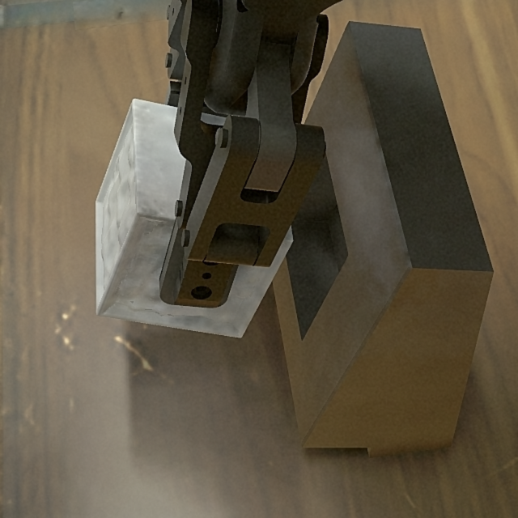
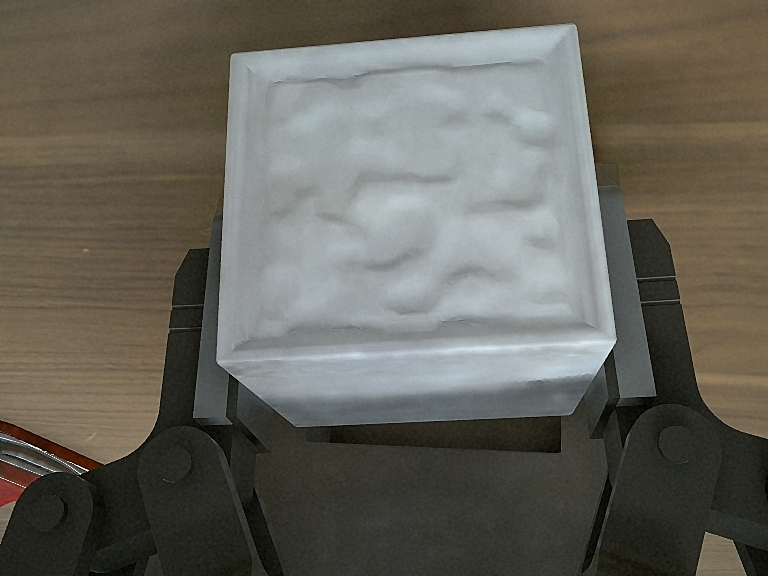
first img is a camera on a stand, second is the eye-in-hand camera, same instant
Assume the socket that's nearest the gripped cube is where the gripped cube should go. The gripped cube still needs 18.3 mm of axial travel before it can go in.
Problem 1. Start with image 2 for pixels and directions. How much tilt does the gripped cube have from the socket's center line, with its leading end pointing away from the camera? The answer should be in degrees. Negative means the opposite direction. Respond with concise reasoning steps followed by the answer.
If it were straight, the gripped cube would be seen about 25° from end-on
It's seen about 18° from end-on
Its rear end leans 25 - 18 = 7° nearer to the camera, so its leading end points further from the camera
So: 7
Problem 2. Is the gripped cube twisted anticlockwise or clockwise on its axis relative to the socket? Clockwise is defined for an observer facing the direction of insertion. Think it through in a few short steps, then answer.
Across its leading end, its midline runs from [296, 306] to [559, 290]
Matched to the socket, that would run from [297, 293] to [560, 303]
So it's rolled about 6° anticlockwise
So: Anticlockwise
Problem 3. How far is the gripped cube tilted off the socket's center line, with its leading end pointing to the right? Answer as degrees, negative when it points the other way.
-2
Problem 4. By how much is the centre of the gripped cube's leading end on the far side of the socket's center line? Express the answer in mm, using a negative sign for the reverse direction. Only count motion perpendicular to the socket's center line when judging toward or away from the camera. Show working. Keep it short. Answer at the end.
Image 2: leading end at [425, 298], socket at [436, 333]
Image 1: leading end at [260, 233], socket at [310, 235]
Let g be the gap along the axis, d the offset away from image 2's camera, and s the offset to the right in image 2
s ≈ 0.3 mm
In image 2 it looks 7.4 mm out along the axis: 0.38 g + 0.92 d = 7.4
In image 1 it looks 17.4 mm out along the axis: 0.94 g + 0.17 d + 0.29 s = 17.4
Solving: g = 18.3 mm, d = 0.5 mm
So: 0.5
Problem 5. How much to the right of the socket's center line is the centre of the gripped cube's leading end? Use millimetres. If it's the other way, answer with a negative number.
0.3
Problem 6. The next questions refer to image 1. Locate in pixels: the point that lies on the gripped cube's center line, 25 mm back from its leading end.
[191, 220]
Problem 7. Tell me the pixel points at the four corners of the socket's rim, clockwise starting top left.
[320, 126], [348, 255], [301, 341], [278, 218]
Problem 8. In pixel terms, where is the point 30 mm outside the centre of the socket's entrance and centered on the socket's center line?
[228, 230]
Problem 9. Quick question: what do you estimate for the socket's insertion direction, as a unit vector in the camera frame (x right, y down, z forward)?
[0.95, 0.04, 0.29]
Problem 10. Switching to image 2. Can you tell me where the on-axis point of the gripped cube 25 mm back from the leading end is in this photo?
[417, 254]
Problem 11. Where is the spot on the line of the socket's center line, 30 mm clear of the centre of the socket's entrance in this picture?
[416, 276]
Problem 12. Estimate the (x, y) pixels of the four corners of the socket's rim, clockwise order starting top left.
[331, 232], [561, 230], [562, 453], [304, 441]
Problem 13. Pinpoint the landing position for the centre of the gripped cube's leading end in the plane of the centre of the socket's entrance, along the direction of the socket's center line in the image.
[437, 331]
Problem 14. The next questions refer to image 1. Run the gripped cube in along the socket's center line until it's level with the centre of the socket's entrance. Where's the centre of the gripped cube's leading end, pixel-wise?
[310, 235]
